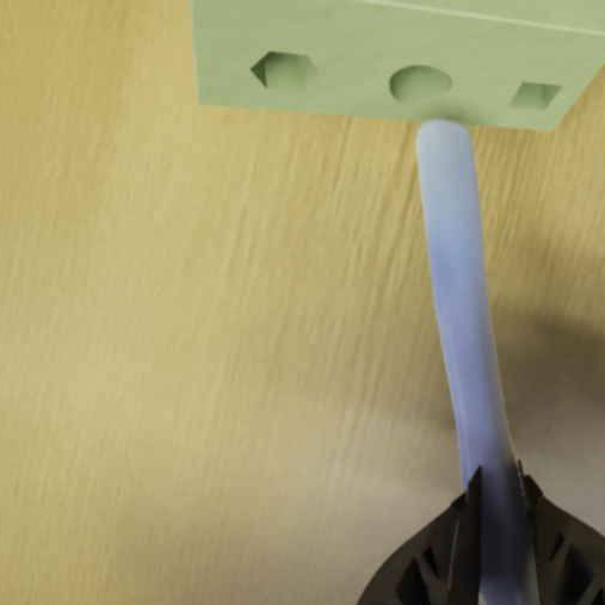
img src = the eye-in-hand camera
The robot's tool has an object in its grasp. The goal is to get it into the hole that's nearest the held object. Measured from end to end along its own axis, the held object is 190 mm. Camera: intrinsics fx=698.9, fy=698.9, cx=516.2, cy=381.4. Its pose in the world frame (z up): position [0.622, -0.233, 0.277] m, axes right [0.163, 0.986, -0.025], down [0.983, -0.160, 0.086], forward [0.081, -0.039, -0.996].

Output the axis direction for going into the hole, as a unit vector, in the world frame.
[-0.97, 0.00, -0.25]
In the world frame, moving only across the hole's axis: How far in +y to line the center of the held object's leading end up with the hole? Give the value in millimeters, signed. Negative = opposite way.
-4
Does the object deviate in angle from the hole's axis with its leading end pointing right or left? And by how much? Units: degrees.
0 degrees
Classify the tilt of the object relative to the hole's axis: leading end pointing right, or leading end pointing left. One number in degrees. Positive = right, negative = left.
0
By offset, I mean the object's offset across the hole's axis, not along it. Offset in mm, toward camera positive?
6 mm
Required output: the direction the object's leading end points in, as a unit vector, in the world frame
[-0.97, 0.01, -0.26]
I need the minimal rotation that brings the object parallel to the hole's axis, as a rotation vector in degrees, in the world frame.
[0, 1, 0]
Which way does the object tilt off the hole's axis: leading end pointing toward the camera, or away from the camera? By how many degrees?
1 degree away
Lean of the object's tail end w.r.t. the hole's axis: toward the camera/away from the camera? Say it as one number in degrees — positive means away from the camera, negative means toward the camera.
-1
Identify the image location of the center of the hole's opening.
x=419, y=85
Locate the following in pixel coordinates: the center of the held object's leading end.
x=440, y=127
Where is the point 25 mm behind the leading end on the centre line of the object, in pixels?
x=452, y=218
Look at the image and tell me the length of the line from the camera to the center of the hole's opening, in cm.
20.6 cm
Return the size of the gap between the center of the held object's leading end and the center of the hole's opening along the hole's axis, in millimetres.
16
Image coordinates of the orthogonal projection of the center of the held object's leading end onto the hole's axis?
x=427, y=141
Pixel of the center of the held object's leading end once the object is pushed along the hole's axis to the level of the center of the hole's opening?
x=431, y=70
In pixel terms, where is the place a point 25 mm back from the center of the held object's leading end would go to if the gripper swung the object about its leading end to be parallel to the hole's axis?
x=453, y=218
